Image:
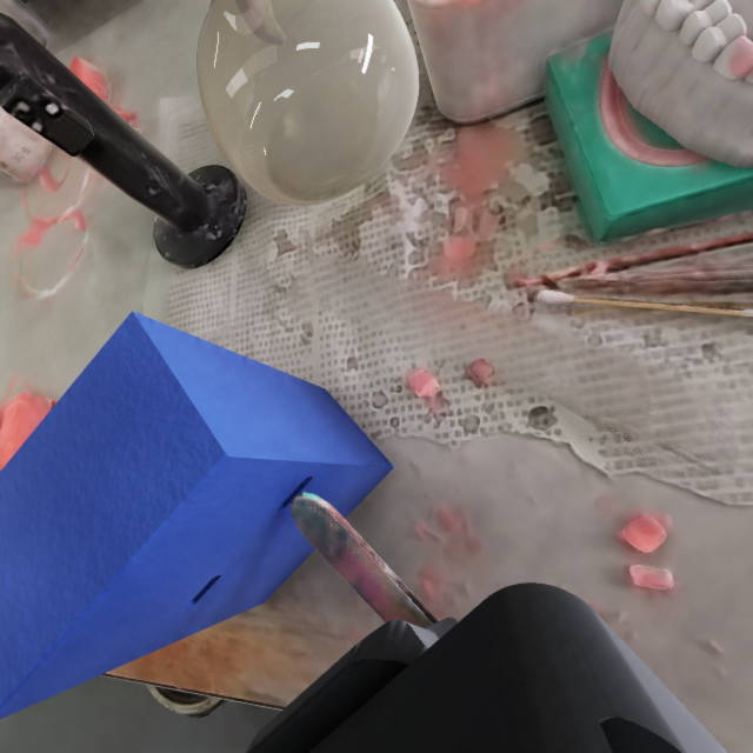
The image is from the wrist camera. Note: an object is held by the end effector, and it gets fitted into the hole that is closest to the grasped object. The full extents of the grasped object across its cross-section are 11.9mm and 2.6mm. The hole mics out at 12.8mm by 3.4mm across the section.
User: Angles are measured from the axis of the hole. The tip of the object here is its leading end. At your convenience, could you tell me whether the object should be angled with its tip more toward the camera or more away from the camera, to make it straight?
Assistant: Away
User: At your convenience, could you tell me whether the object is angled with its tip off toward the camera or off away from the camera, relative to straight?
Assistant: Toward
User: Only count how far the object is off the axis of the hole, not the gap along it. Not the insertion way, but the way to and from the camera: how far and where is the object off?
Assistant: 2.5 mm too close to the camera
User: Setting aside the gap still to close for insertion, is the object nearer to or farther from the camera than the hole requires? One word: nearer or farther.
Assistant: nearer
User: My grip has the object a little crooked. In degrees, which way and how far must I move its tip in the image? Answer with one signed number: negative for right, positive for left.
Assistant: -6.9°
